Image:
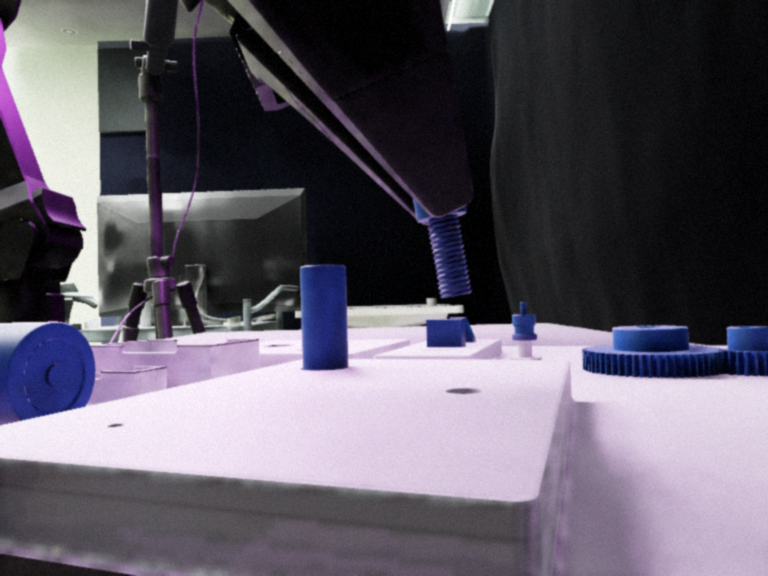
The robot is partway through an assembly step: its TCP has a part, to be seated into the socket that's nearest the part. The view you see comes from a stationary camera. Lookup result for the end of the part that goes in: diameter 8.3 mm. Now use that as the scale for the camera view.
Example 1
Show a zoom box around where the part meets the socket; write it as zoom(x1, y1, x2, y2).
zoom(360, 180, 620, 440)
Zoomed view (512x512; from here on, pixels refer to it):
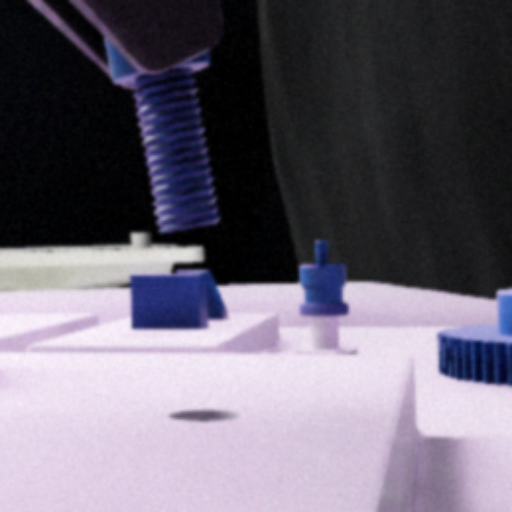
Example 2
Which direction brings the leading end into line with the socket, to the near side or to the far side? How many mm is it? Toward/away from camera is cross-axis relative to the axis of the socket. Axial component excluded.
Near side, 4.8 mm
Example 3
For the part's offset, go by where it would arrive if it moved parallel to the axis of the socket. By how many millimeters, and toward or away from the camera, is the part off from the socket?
4.8 mm away from the camera.
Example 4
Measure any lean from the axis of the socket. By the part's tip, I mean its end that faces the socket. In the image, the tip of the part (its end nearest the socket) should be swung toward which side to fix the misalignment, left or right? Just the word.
left
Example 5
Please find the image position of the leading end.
[189, 227]
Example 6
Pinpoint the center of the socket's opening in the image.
[205, 414]
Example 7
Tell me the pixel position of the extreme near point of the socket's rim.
[206, 420]
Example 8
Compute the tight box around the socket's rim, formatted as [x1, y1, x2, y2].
[169, 409, 242, 420]
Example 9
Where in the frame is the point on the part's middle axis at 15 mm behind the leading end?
[169, 114]
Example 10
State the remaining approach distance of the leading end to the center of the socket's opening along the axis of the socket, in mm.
23.5 mm
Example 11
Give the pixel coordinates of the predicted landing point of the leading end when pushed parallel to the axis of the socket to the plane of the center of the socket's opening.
[195, 409]
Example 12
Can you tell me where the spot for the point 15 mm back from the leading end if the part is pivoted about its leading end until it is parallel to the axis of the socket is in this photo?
[186, 112]
